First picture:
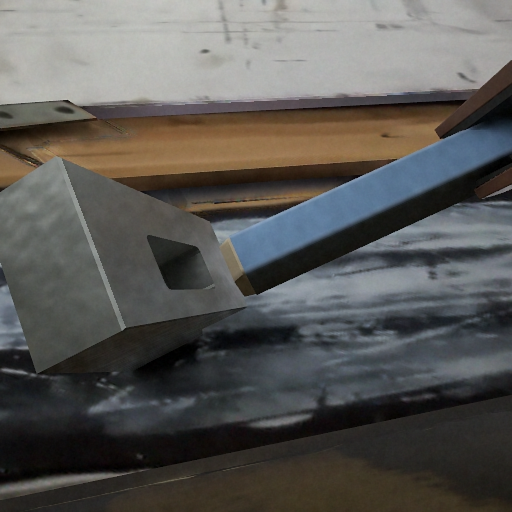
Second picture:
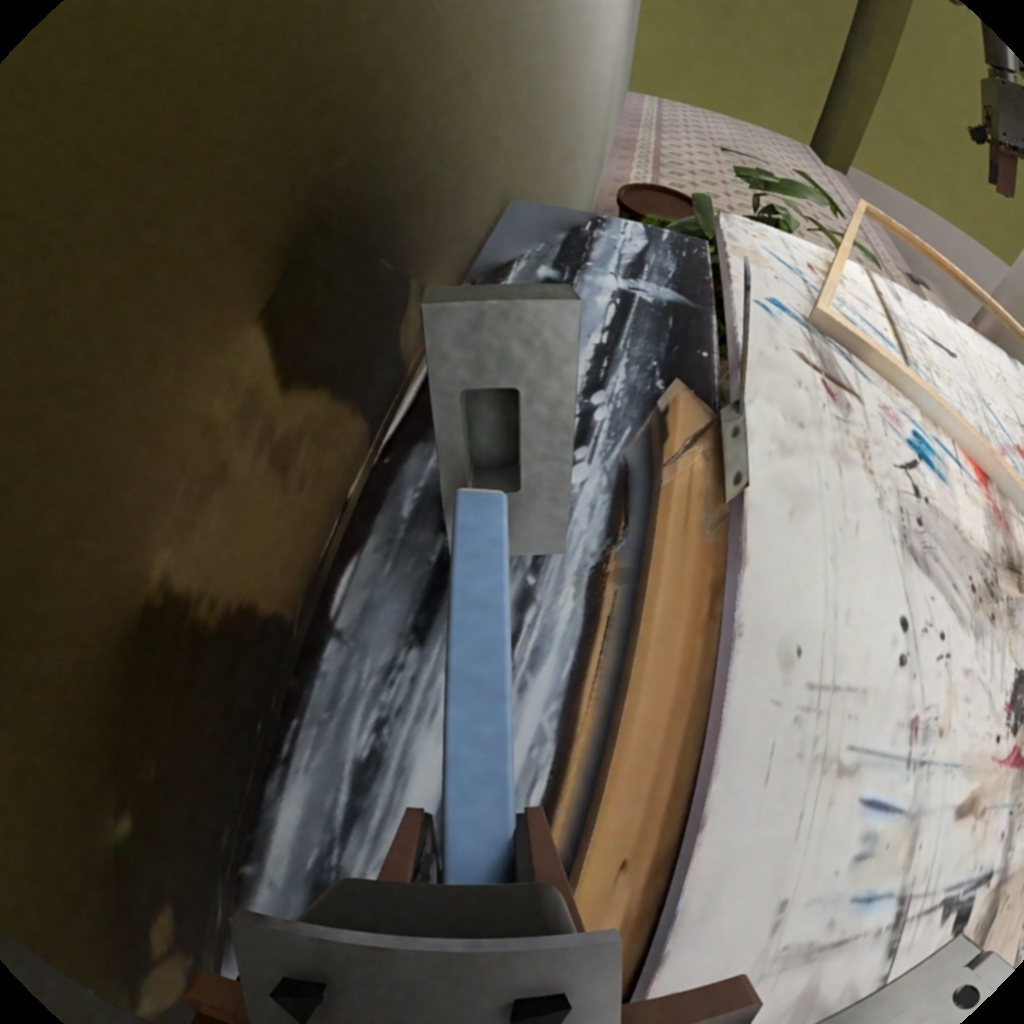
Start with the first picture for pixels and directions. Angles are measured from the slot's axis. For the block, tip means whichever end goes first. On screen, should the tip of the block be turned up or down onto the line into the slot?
down
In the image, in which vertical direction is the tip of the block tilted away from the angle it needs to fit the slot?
Up
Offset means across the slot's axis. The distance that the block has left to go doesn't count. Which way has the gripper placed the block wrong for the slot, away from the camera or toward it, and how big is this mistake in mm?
Away from the camera, 22.3 mm.
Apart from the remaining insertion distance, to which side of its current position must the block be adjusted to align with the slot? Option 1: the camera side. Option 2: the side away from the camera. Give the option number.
1
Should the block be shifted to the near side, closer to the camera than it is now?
Yes
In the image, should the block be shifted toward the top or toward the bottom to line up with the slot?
Toward the top
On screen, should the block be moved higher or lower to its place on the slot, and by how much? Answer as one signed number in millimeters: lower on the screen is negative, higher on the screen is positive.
+10.9 mm
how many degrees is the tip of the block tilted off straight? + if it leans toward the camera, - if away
+13.1°
